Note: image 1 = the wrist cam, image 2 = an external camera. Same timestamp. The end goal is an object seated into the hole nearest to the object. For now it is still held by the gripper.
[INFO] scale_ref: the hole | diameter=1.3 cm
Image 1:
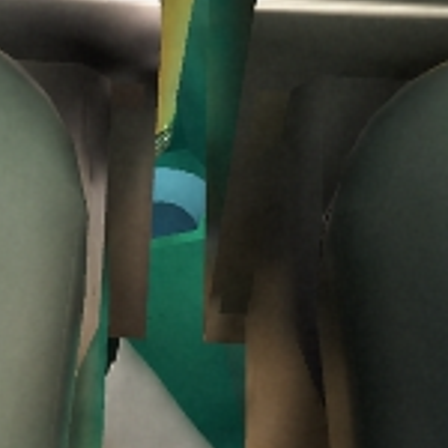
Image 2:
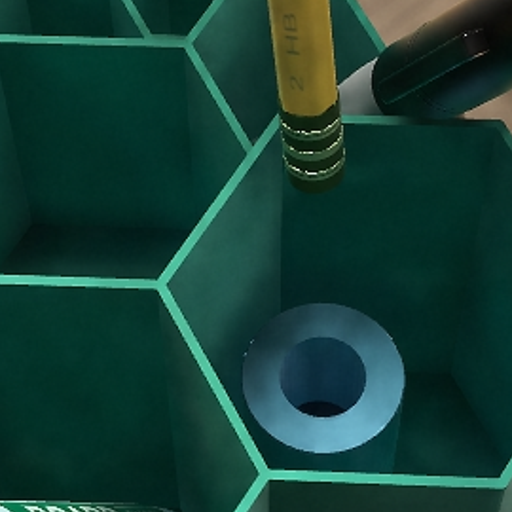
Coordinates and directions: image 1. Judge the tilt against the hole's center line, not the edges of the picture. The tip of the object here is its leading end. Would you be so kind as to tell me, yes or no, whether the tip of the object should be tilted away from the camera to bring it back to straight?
No
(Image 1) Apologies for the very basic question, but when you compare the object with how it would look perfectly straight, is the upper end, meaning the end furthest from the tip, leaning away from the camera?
No
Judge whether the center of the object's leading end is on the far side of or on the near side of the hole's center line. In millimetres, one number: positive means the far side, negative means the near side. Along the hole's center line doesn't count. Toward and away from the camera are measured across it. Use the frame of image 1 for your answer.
-6.7
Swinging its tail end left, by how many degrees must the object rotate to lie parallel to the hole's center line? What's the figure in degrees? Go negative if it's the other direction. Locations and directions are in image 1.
+4
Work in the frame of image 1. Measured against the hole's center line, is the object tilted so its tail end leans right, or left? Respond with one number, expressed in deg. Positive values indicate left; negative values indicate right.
-4
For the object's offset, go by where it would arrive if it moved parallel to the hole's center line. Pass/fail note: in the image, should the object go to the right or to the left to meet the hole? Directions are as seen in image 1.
To the left
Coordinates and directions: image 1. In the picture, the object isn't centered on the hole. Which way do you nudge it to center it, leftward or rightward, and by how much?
Leftward, 1.6 mm
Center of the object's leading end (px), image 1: [140, 132]
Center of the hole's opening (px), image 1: [158, 241]
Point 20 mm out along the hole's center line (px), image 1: [143, 190]
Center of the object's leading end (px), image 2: [316, 173]
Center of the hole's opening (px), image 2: [322, 376]
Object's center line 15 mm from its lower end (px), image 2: [307, 94]
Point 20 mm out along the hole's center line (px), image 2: [325, 322]
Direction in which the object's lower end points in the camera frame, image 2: [0.10, 0.65, 0.75]
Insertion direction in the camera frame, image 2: [0.02, 0.46, 0.89]
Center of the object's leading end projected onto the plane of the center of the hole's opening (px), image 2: [309, 336]
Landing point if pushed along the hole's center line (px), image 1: [179, 278]
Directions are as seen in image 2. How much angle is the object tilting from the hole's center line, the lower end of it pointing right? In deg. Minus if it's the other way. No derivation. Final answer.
+6
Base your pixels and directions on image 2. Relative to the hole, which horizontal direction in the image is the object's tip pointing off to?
Right
